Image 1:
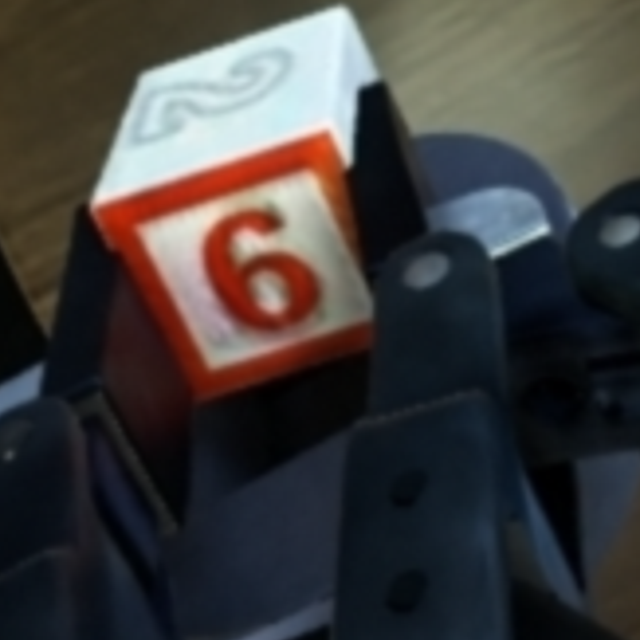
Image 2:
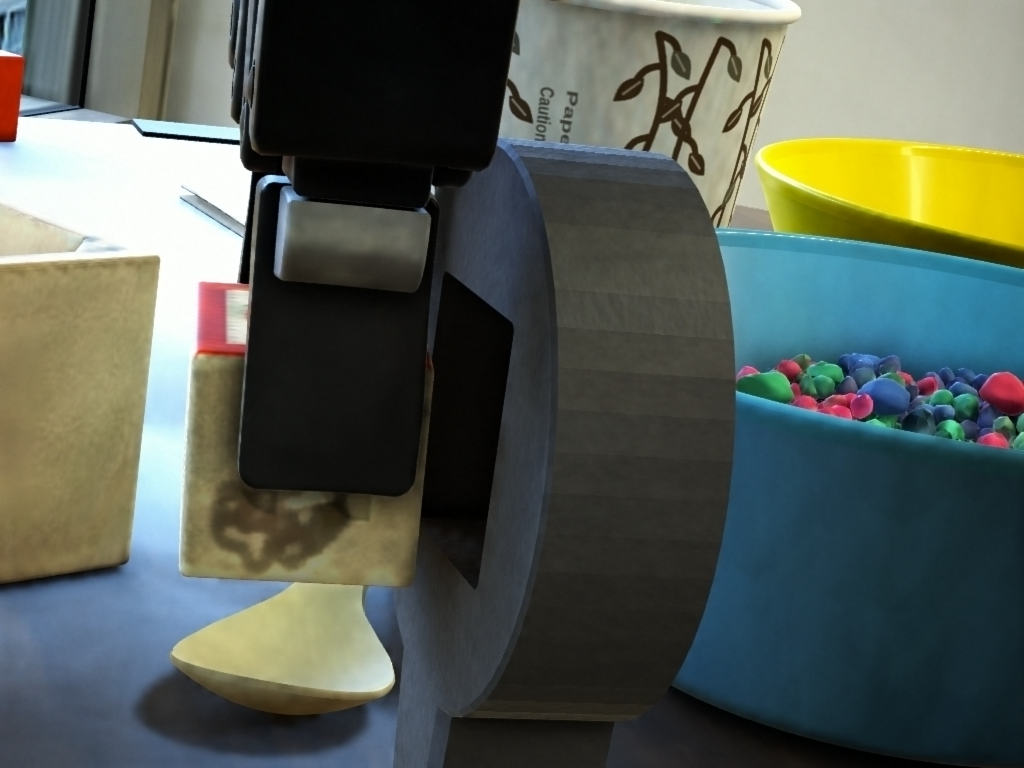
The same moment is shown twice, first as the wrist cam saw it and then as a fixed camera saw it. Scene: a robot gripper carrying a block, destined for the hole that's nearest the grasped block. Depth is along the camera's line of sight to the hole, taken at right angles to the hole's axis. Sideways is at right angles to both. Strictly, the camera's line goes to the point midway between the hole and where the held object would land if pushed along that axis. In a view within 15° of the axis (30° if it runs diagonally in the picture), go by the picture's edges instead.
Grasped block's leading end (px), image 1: [318, 288]
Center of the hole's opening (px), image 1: [309, 343]
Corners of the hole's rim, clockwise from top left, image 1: [198, 317], [409, 198], [443, 375], [191, 515]
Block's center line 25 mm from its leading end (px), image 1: [242, 126]
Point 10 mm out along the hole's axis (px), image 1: [267, 289]
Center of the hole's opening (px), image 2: [459, 425]
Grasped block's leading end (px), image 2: [416, 437]
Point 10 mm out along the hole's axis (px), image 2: [384, 420]
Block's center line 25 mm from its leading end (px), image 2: [222, 427]
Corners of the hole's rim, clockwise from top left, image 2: [444, 265], [514, 325], [476, 596], [411, 513]
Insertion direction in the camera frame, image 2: [0.95, 0.06, 0.30]
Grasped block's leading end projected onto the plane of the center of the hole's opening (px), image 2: [448, 439]
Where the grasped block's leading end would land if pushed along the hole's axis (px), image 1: [335, 311]

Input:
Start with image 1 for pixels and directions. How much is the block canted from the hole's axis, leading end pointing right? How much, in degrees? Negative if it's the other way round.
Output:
-10

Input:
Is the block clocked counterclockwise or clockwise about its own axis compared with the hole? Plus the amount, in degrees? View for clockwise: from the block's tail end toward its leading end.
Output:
Clockwise, 7°

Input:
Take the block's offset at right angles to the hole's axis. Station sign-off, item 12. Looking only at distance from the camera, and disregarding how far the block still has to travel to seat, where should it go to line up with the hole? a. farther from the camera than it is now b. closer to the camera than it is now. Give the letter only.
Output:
b

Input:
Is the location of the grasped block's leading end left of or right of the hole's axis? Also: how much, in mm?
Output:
Right, 4.9 mm

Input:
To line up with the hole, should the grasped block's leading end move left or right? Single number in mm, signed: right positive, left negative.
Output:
-4.9

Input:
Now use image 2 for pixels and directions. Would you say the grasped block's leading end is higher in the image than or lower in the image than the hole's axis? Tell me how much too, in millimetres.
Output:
Lower, 2.0 mm

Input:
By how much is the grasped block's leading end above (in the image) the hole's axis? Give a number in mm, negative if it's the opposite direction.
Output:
-2.0
